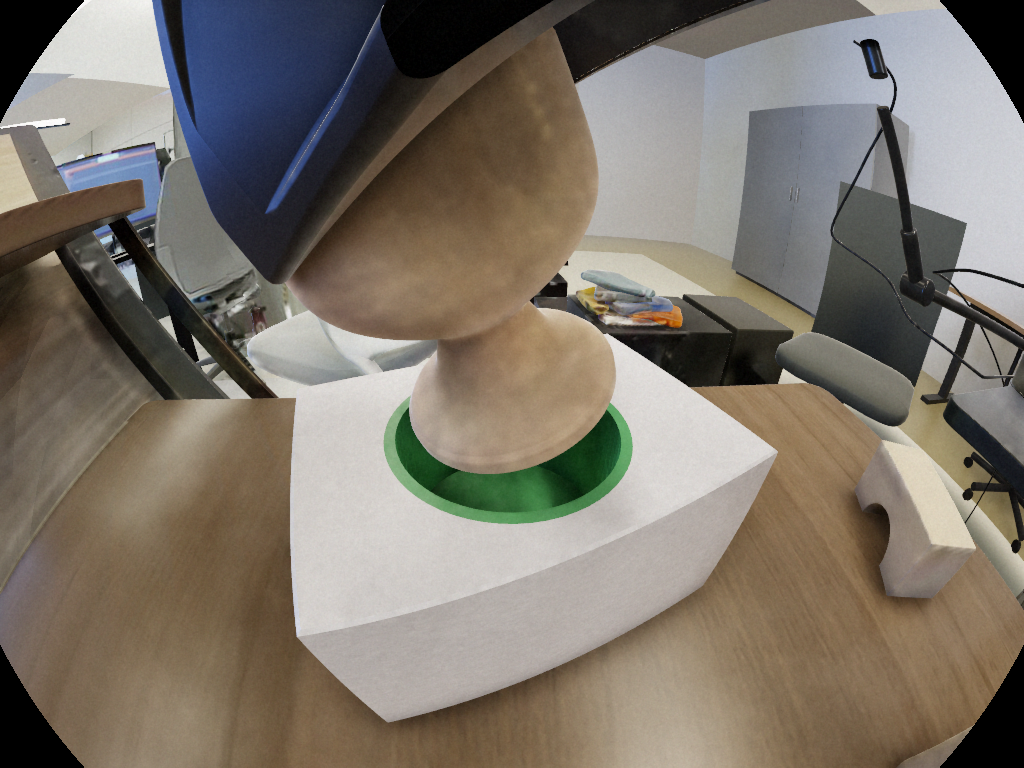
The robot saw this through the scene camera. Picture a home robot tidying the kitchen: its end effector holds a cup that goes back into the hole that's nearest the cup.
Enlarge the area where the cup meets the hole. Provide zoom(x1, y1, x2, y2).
zoom(160, 20, 770, 630)
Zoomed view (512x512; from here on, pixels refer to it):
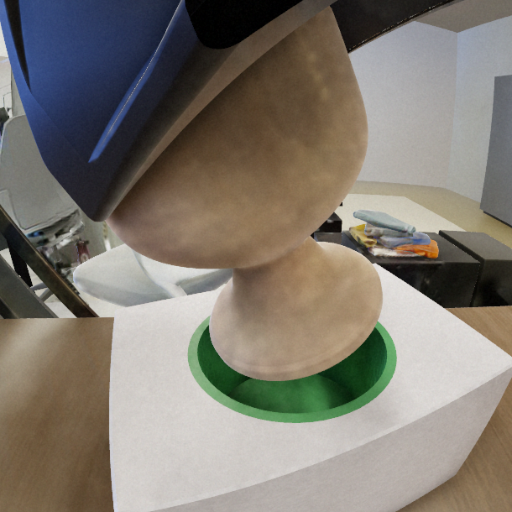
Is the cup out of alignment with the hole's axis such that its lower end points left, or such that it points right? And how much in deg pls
18.3° right
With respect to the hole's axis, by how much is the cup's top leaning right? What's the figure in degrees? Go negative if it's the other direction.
-18.3
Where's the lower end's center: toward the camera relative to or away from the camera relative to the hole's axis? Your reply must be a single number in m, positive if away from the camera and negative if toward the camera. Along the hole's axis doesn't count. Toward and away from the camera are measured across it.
-0.0001
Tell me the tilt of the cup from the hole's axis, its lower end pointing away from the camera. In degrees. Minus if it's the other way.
+12.6
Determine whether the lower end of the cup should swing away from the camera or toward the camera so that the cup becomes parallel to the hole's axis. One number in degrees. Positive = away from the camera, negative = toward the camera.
-12.6
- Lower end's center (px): (294, 307)
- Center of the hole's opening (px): (292, 341)
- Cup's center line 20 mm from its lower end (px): (264, 235)
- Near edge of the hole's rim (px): (290, 413)
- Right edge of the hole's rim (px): (385, 342)
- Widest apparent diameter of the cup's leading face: 175 px
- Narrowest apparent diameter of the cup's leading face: 118 px
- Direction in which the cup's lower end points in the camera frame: [0.30, 0.71, 0.64]
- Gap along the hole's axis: 0.0099 m
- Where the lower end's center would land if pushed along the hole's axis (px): (293, 341)
